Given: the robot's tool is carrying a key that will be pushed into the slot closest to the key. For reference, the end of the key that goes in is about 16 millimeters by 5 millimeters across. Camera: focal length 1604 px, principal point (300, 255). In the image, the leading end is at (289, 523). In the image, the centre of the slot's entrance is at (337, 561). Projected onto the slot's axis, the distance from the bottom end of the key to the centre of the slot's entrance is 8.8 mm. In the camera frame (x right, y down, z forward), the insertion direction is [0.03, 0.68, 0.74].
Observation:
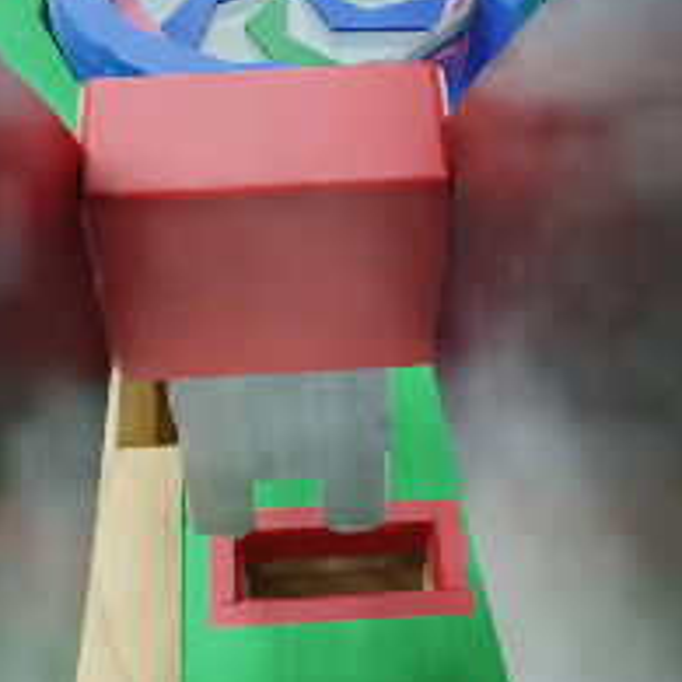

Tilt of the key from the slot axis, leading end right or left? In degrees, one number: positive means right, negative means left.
0
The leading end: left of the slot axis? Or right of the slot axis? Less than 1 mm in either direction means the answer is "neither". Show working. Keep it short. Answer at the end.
Leading end at (289, 523), slot at (337, 561)
Gap along the axis ≈ 8.8 mm
Pushed straight in, it lands at (293, 578)
Its miss has a component of 44.9 px left
Scale that way ≈ 11.22 px/mm
Offset = 44.9 / 11.22 = 4.0 mm
Final answer: Left
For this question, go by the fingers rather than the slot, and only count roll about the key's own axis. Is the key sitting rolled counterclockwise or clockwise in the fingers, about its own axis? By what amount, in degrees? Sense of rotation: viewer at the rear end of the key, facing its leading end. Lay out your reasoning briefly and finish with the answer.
Across its leading end, its midline runs from (204, 528) to (374, 518)
Square in the fingers, that would run from (204, 527) to (374, 519)
So it's rolled about 0°
Final answer: 0°
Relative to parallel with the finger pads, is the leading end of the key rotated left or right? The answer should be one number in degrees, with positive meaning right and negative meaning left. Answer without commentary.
0
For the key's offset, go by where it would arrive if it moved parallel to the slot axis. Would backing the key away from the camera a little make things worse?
No
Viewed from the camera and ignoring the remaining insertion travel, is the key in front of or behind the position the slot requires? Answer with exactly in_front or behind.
in_front
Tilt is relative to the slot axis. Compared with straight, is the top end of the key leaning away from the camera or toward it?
Toward
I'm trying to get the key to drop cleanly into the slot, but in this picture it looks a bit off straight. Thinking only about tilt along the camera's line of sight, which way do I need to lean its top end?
Away from the camera
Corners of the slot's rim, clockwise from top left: (239, 535), (431, 524), (438, 587), (240, 599)
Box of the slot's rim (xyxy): [239, 524, 438, 599]
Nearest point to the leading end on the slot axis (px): (335, 506)
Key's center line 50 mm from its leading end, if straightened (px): (257, 75)
